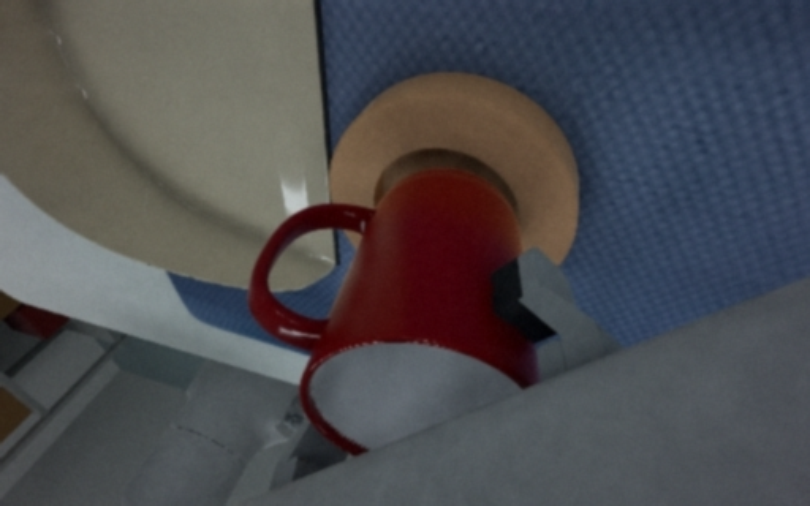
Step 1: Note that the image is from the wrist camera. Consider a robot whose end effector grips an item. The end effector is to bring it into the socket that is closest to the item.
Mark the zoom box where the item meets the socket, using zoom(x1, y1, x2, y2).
zoom(200, 66, 640, 506)
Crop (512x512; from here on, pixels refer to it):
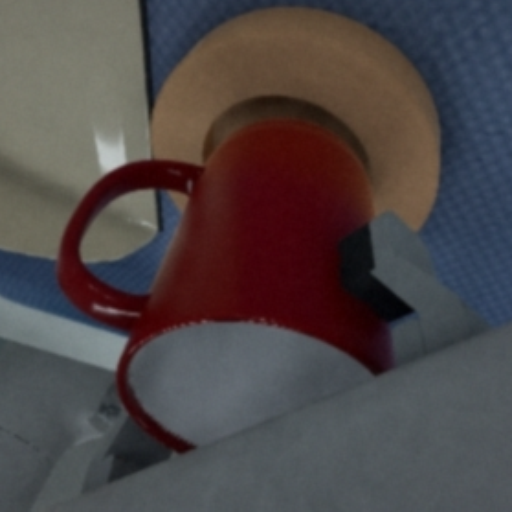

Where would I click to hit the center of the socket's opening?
[283, 174]

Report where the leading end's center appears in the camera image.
[284, 187]

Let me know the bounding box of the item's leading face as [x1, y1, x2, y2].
[207, 116, 365, 247]

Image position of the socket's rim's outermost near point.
[311, 102]

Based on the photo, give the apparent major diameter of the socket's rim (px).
173

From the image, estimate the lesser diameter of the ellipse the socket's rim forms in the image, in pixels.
136

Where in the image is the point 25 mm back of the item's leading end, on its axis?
[279, 228]

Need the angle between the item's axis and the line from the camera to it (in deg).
35

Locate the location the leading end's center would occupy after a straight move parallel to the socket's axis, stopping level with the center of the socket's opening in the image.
[290, 174]

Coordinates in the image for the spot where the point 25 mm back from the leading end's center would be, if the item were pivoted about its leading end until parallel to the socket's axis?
[267, 230]

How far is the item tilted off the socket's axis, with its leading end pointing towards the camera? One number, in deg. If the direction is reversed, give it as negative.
-6

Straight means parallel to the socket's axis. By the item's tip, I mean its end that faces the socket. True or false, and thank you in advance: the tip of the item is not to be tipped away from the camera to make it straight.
True

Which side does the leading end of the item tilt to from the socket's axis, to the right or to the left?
Left

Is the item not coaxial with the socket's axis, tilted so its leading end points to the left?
Yes

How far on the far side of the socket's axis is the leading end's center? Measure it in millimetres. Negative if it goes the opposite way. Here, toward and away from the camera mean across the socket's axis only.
-1.0

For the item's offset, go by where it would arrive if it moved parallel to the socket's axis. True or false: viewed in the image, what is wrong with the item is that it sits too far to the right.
True

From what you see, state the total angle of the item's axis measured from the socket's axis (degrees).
10
